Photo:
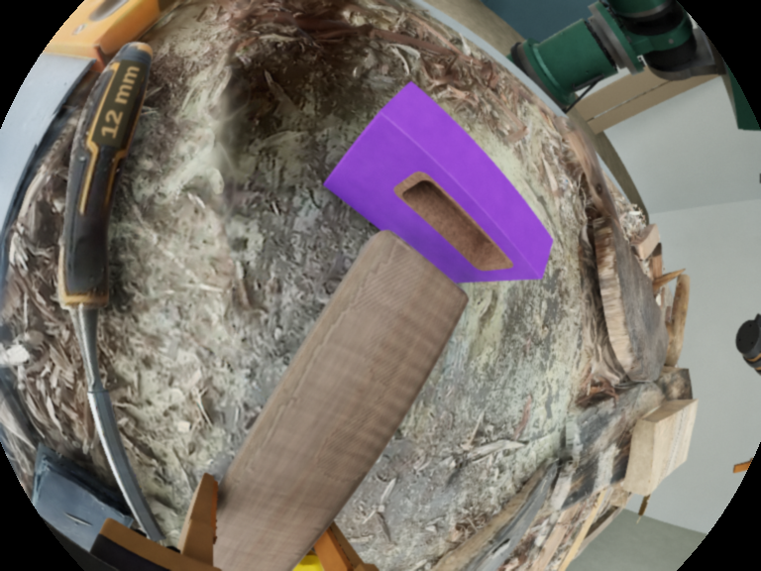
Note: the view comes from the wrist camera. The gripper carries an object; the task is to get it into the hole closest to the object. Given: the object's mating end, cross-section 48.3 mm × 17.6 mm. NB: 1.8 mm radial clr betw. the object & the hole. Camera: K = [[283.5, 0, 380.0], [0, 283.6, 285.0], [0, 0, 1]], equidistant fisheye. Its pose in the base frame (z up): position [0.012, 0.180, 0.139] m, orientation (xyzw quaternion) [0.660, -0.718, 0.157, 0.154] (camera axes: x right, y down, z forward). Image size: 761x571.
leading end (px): (423, 265)
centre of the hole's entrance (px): (456, 228)
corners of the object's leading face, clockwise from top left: (372, 234), (389, 225), (472, 296), (449, 296)
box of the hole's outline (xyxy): [398, 177, 509, 266]
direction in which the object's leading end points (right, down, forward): [0.51, -0.82, 0.25]
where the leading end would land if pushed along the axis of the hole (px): (443, 229)
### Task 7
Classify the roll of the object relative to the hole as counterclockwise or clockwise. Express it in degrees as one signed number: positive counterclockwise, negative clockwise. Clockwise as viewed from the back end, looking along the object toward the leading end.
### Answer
2
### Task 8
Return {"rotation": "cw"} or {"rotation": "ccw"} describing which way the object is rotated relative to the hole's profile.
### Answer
{"rotation": "ccw"}
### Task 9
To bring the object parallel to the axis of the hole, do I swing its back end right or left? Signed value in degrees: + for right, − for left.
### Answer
1
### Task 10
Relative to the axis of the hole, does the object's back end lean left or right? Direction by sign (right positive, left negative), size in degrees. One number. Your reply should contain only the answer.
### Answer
-1
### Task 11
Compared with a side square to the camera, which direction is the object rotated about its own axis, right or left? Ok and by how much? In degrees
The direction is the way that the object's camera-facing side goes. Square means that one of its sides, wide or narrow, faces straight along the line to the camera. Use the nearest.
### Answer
right, 24 degrees
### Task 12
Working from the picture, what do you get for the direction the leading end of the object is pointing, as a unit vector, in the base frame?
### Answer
[0.77, -0.63, 0.01]
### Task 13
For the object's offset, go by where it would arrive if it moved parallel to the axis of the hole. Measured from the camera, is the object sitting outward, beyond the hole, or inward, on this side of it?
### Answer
Outward
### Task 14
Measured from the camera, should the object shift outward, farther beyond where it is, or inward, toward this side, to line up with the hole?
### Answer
Inward
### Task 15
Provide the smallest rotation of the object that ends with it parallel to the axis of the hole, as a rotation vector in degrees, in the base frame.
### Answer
[0, 0, 1]
